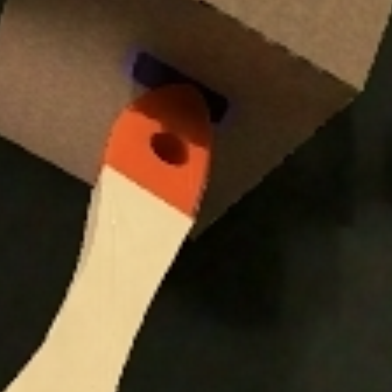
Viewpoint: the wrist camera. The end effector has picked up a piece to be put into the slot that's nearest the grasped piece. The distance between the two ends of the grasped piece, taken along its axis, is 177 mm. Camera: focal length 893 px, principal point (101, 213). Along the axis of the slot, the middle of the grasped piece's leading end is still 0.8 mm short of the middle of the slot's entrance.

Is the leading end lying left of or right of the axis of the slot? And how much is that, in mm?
3 mm right
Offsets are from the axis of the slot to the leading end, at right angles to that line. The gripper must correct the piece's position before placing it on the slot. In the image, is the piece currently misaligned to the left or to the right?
To the right
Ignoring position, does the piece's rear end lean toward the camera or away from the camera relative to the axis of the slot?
Toward
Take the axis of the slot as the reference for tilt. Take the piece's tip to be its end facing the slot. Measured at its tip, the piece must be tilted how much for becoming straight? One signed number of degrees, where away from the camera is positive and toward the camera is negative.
-13°
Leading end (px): (189, 96)
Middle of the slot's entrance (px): (179, 89)
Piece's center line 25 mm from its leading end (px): (153, 169)
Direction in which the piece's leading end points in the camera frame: [0.36, -0.69, 0.63]
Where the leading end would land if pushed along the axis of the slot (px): (190, 93)
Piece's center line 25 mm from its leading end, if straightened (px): (147, 184)
